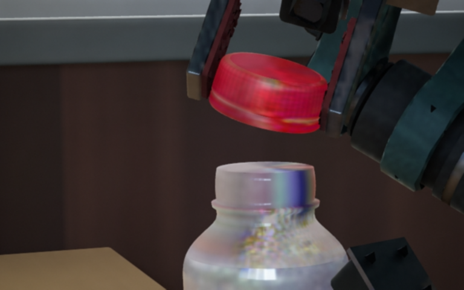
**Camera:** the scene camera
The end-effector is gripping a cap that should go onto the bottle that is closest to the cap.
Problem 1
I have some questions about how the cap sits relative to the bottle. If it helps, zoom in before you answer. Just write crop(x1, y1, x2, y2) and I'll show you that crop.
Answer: crop(180, 10, 400, 230)
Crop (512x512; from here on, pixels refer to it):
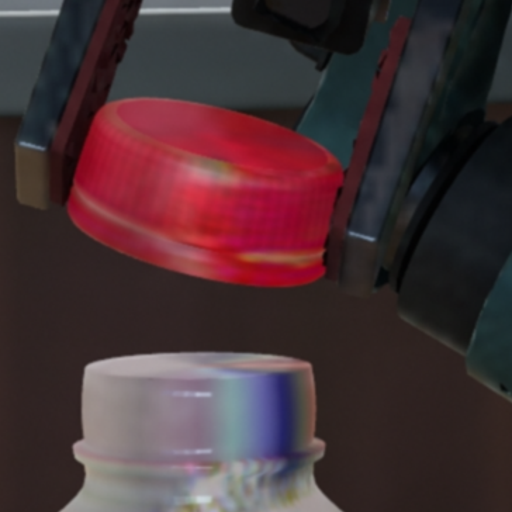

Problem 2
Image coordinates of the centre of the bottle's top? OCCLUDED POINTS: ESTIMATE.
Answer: (198, 366)

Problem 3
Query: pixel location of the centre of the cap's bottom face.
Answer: (196, 239)

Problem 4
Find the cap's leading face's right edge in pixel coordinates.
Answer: (325, 269)

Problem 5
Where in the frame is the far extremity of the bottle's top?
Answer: (197, 352)

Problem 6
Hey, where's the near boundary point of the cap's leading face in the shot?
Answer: (190, 275)

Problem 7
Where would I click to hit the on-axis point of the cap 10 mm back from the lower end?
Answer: (211, 178)

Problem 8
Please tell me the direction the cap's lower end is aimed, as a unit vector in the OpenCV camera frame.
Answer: [-0.22, 0.93, 0.29]

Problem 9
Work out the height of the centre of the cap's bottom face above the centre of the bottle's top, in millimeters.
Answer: 20.3

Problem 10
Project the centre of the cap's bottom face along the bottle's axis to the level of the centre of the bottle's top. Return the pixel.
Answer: (197, 370)

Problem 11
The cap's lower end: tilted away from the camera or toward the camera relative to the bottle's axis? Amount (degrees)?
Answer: 11° away

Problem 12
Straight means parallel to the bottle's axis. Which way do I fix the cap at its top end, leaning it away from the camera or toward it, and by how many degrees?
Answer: Away from the camera, 11°

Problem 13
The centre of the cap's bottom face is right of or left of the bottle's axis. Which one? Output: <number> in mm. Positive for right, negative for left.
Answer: -0.1

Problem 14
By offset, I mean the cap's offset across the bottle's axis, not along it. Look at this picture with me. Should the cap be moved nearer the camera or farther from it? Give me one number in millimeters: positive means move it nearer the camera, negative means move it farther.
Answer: -5.0 mm

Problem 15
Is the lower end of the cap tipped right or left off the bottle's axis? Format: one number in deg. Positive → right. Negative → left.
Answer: -14

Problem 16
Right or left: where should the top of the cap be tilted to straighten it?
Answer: left
